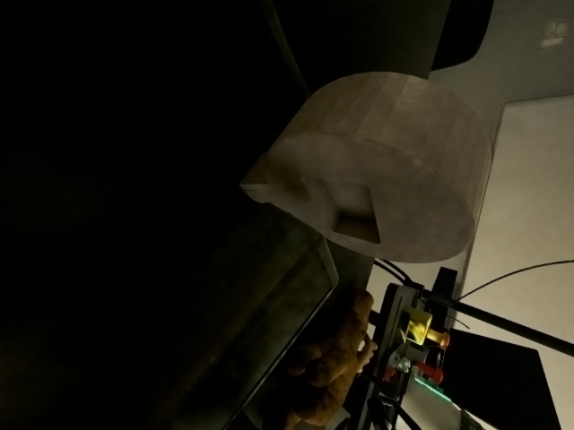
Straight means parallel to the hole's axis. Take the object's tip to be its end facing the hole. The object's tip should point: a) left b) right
a
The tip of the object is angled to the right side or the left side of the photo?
It is angled to the right side.
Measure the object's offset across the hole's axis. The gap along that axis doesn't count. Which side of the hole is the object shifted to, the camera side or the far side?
The camera side, 3 mm.
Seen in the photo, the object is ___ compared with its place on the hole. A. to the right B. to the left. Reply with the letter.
B
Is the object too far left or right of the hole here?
left
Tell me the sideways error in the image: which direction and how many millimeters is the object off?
Left, 9 mm
